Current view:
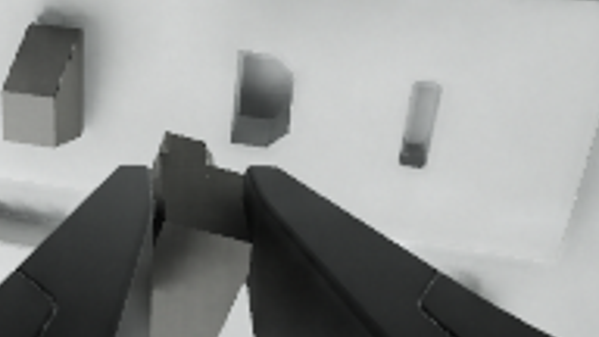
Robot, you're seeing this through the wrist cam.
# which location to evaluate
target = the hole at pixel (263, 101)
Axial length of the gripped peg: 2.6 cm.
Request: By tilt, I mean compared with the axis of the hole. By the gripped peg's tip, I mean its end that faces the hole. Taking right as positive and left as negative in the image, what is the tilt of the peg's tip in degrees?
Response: -14°
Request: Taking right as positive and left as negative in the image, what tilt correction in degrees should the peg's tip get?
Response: 14°
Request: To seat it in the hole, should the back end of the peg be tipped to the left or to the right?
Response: left
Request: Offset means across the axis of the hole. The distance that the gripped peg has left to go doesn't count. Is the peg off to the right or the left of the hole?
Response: It's off to the left.
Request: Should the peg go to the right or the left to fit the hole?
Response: It should go to the right.
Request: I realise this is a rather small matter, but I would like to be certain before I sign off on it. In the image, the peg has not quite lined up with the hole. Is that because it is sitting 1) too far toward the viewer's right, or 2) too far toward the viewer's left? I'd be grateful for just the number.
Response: 2
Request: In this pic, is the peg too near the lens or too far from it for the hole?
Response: Too far
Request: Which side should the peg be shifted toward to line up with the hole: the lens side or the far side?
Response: the lens side
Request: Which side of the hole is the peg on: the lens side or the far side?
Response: the far side
